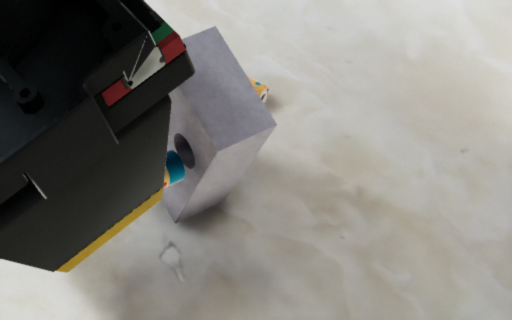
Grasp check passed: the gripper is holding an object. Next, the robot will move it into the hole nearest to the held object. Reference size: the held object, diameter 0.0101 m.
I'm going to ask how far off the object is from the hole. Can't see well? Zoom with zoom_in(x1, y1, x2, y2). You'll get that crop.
zoom_in(140, 110, 240, 210)
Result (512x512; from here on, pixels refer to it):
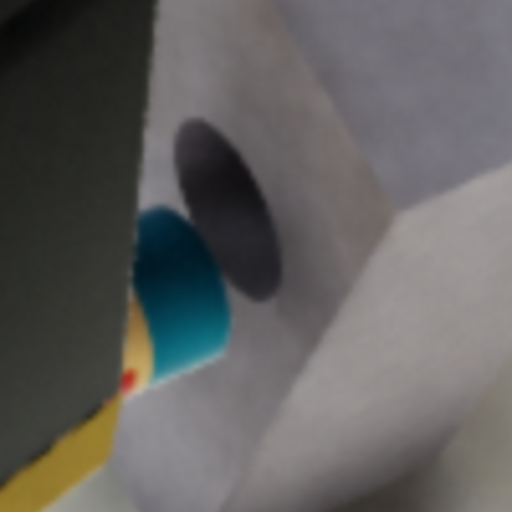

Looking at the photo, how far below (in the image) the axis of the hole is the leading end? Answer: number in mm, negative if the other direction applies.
+3

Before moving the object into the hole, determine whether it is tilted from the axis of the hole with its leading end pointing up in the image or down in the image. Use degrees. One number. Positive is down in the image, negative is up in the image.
+2

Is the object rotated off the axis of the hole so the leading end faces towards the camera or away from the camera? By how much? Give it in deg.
3° away
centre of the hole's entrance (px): [227, 210]
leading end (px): [195, 278]
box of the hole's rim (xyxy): [174, 118, 280, 301]
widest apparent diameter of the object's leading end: 166 px
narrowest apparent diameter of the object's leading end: 69 px
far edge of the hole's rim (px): [193, 226]

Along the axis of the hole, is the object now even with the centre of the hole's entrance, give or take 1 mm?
no
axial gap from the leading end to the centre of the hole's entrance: 4 mm
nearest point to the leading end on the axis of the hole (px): [169, 236]
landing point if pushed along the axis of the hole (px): [253, 251]
